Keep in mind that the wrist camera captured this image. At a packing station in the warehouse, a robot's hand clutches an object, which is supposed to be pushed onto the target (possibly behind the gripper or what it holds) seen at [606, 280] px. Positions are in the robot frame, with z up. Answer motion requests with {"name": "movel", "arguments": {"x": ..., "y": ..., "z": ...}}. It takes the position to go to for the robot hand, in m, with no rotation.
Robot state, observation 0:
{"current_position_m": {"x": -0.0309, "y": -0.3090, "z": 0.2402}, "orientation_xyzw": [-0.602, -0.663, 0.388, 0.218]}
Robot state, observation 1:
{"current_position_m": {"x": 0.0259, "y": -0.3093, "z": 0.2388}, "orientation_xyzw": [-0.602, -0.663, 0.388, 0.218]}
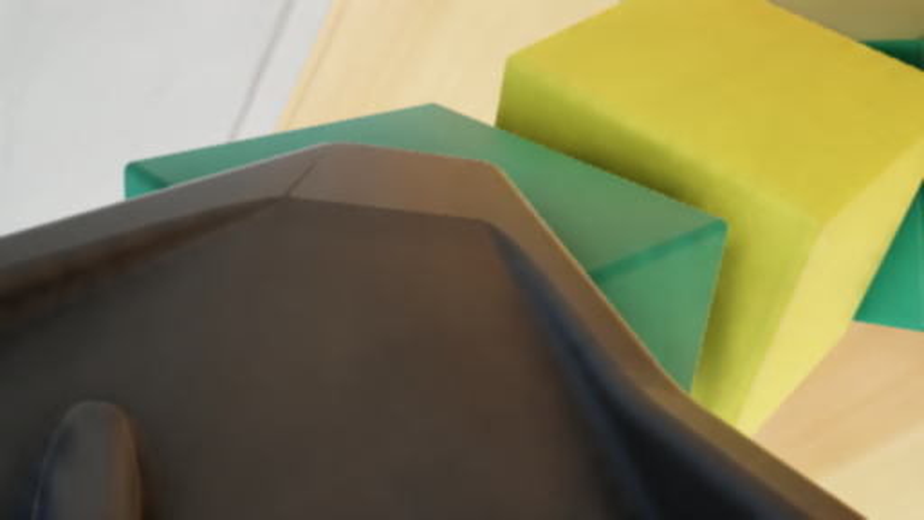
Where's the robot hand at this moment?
{"x": 0.0259, "y": -0.3093, "z": 0.2388}
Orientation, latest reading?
[-0.602, -0.663, 0.388, 0.218]
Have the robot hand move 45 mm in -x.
{"name": "movel", "arguments": {"x": -0.0191, "y": -0.3093, "z": 0.2388}}
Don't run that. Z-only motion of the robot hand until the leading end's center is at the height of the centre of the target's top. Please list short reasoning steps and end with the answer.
Now at {"x": 0.0259, "y": -0.3093, "z": 0.2388}
Move by {"x": 0.0000, "y": 0.0000, "z": -0.0053}
x: 0.0259 + 0.0000 = 0.0259
y: -0.3093 + 0.0000 = -0.3093
z: 0.2388 - 0.0053 = 0.2335
Answer: {"name": "movel", "arguments": {"x": 0.0259, "y": -0.3093, "z": 0.2335}}
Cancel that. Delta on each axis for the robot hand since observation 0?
{"x": 0.0568, "y": -0.0003, "z": -0.0014}
